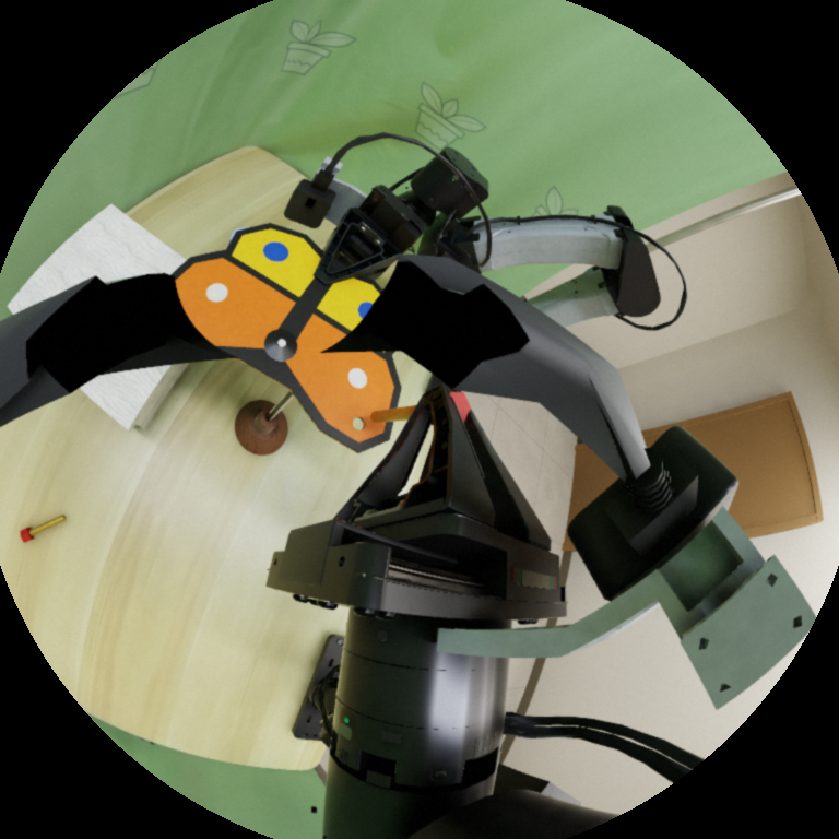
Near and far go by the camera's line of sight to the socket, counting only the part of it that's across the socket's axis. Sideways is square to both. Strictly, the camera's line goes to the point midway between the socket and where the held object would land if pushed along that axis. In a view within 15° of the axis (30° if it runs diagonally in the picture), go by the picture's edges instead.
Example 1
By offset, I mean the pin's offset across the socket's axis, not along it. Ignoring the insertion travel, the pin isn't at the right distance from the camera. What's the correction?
Bring it closer to the camera.

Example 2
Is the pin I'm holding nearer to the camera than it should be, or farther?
It's farther than it should be.

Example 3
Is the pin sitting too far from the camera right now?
Yes

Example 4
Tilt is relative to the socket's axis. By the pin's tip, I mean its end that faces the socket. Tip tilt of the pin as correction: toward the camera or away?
As correction, the tip should be tilted 5° toward the camera.

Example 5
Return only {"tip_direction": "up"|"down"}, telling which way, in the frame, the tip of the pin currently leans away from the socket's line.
{"tip_direction": "up"}

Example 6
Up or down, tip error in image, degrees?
Up 8°
